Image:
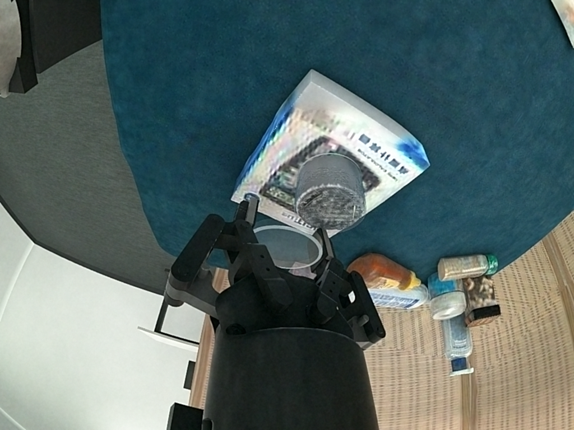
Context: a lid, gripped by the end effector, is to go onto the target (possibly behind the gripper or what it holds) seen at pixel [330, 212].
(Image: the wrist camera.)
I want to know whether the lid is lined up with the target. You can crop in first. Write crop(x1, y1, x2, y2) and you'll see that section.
crop(160, 30, 410, 280)
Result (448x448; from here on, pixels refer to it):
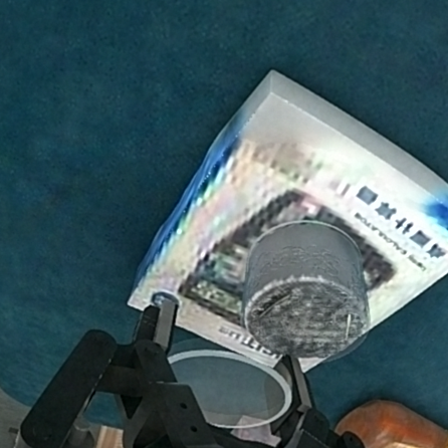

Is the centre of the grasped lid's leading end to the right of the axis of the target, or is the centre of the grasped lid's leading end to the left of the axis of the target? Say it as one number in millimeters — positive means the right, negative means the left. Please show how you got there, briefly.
Leading end at (223, 381), target at (305, 327)
Gap along the axis ≈ 23.5 mm
Pushed straight on, it lands at (228, 338)
Its miss has a component of 75.9 px to the left
Scale that way ≈ 2.23 px/mm
Offset = 75.9 / 2.23 = 34.0 mm
Answer: -34.0

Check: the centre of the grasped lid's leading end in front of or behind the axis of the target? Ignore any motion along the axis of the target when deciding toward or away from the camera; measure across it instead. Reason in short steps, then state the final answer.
Leading end at (223, 381), target at (305, 327)
Gap along the axis ≈ 23.5 mm
Pushed straight on, it lands at (228, 338)
Its miss has a component of 16.4 px away from the viewer
Scale that way ≈ 1.41 px/mm
Offset = 16.4 / 1.41 = 11.6 mm
Answer: behind

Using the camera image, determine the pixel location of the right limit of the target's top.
(369, 331)

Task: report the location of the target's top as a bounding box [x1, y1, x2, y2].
[240, 279, 370, 365]

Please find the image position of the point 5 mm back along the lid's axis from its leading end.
(221, 390)

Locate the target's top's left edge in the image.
(239, 322)

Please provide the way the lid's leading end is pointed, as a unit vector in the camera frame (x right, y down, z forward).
[0.14, -0.76, 0.63]

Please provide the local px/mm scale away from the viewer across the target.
1.5

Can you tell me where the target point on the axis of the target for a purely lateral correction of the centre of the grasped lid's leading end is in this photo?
(305, 371)

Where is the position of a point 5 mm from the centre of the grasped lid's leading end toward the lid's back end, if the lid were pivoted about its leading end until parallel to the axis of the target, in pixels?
(221, 391)

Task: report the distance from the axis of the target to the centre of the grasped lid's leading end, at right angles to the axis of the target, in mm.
36.1 mm
